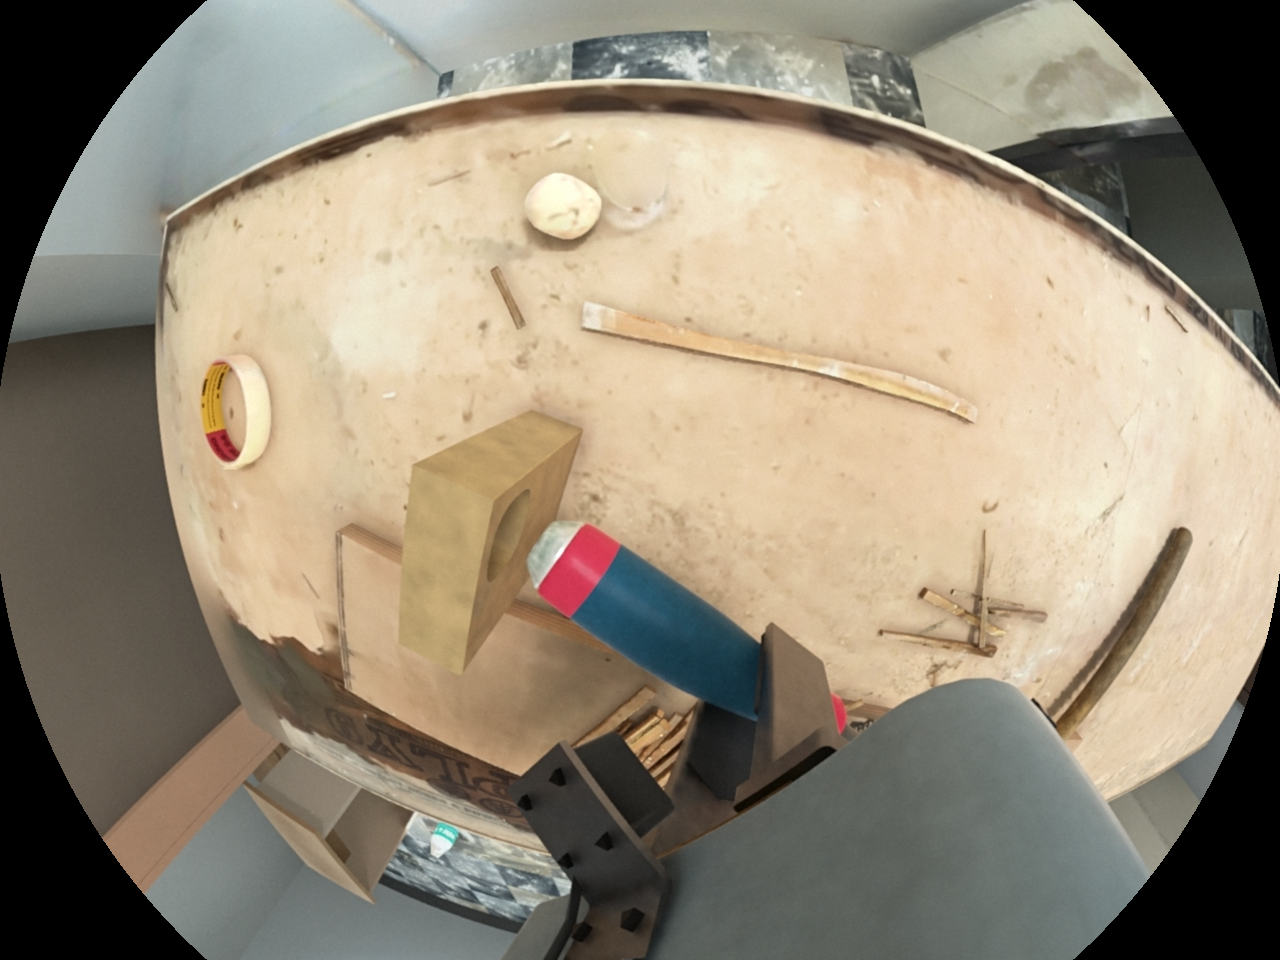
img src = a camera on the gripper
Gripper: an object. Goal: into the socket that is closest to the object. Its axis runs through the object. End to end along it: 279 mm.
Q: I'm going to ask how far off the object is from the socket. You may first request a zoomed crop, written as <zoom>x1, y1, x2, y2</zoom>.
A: <zoom>400, 340, 800, 740</zoom>
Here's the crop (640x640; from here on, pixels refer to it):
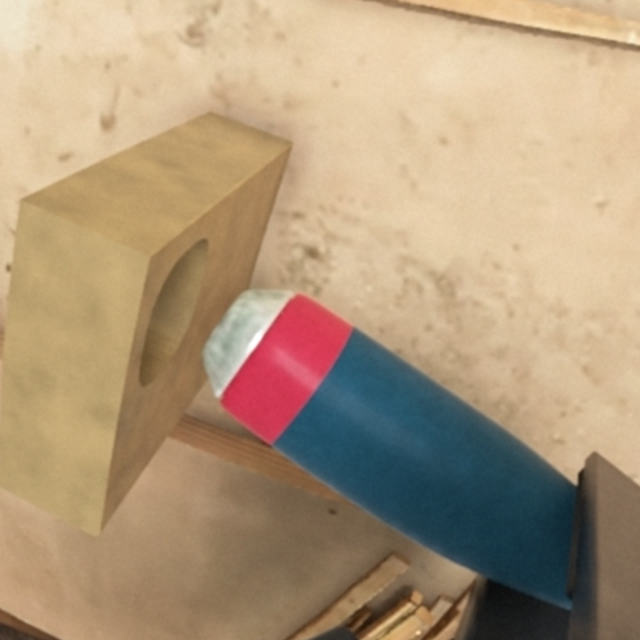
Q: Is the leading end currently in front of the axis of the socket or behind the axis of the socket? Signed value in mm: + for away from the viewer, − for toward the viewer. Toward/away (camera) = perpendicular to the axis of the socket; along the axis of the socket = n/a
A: 0.4
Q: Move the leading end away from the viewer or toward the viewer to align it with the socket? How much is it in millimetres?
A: 0.4 mm toward
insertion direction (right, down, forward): [-0.93, -0.36, 0.02]
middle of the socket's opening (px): [174, 312]
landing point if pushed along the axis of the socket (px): [179, 302]
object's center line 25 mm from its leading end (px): [311, 384]
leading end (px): [221, 319]
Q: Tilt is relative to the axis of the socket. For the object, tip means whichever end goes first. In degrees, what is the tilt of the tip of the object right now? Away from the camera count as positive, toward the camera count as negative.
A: -6.4°
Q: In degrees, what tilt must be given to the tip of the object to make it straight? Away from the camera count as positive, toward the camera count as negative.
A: +6.4°
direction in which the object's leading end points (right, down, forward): [-0.81, -0.59, -0.03]
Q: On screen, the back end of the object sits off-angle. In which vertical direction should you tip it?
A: Up
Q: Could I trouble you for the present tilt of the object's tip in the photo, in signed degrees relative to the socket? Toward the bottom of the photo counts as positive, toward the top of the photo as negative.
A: -13.9°
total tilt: 15.3°
